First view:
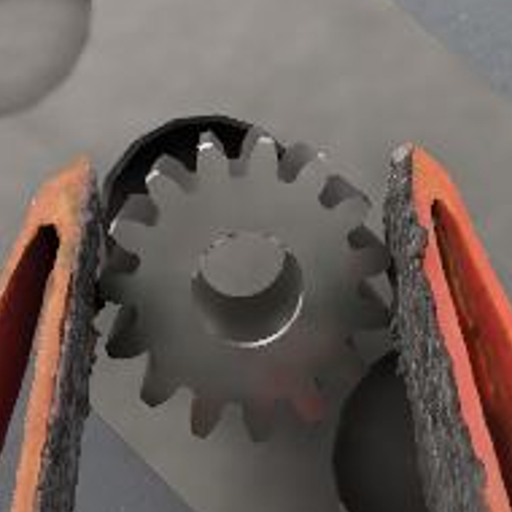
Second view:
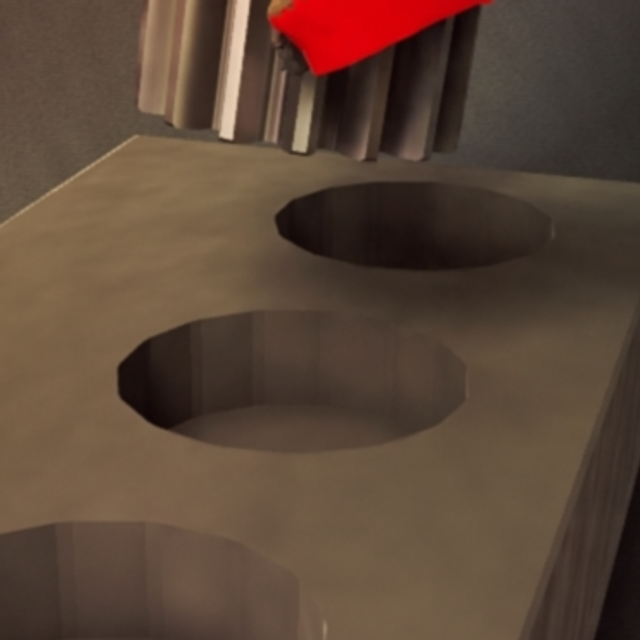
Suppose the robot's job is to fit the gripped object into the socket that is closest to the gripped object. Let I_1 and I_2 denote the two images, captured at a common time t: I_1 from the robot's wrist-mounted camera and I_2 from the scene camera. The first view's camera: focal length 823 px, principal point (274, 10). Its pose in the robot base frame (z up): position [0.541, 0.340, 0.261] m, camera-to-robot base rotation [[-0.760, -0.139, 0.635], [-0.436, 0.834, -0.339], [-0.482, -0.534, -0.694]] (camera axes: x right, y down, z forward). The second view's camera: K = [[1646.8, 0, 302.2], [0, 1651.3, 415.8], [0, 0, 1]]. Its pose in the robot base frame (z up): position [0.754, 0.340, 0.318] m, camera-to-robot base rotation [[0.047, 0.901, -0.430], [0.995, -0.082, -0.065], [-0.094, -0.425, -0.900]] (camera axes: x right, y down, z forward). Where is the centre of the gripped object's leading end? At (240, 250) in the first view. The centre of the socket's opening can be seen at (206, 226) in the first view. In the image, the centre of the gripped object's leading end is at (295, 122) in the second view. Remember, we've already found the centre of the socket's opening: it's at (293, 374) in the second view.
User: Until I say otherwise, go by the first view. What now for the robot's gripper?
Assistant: Tilt the gripped object's rear end 9° toward the top of the picture, pivoting on its leading end. Shift the gripped object 6.6 mm to the left and 3.1 mm toward the top of the picture. Then push it straight in.
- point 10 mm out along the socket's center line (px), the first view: (205, 228)
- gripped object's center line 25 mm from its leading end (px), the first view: (247, 288)
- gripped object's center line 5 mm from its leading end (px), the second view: (301, 83)
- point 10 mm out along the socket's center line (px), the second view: (294, 303)
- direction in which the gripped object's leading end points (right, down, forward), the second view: [-0.14, 0.93, 0.35]
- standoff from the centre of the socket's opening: 32.0 mm
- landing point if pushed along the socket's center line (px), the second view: (294, 352)
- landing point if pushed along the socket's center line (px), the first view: (237, 242)
